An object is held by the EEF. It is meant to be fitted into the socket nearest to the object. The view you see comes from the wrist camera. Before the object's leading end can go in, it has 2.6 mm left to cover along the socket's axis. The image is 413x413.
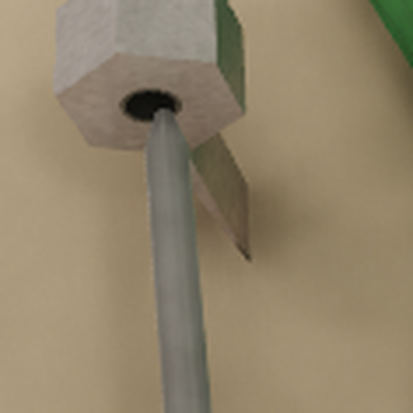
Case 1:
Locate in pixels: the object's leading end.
(163, 112)
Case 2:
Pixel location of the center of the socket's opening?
(150, 106)
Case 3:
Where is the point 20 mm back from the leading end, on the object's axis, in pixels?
(173, 238)
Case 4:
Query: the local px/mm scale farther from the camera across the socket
4.1
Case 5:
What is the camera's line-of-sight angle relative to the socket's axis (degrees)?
55
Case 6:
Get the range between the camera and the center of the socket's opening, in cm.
26.5 cm
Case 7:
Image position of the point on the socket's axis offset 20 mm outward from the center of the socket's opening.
(151, 230)
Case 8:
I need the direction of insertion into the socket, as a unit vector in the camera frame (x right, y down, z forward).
[-0.03, -0.78, 0.62]
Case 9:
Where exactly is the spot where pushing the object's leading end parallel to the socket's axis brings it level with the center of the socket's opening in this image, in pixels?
(163, 96)
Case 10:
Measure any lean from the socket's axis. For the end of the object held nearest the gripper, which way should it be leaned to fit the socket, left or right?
left
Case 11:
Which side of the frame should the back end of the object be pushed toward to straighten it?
Left
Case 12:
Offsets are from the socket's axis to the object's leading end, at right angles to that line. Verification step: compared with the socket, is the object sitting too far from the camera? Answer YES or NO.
NO
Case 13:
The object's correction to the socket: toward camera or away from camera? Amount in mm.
Away from camera, 2 mm.
